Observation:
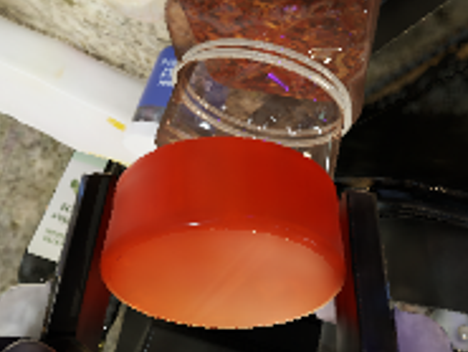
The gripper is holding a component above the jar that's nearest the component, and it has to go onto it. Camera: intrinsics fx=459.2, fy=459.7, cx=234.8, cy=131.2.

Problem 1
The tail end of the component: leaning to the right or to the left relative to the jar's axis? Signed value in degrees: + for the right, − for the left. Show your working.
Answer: Leading end at (226, 205)
20 mm back along its center line: (222, 278)
If it were straight, that would be at (203, 283)
The difference has a component of 17.1 px to the right
At about 4.23 px/mm, that's 17.1 / 4.23 = 4.0 mm
Its tail end leans asin(4.0 / 20) = 12° that way, so its leading end points to the left
=> 12
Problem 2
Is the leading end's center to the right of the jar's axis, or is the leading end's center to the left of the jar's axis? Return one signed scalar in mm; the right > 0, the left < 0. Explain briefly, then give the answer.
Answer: Leading end at (226, 205), jar at (240, 169)
Gap along the axis ≈ 11.9 mm
Pushed straight on, it lands at (238, 163)
Its miss has a component of 3.5 px to the left
Scale that way ≈ 3.65 px/mm
Offset = 3.5 / 3.65 = 1.0 mm
=> -1.0
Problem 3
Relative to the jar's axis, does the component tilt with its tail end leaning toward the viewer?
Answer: yes
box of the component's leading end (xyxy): [116, 133, 335, 256]
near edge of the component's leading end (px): (236, 132)
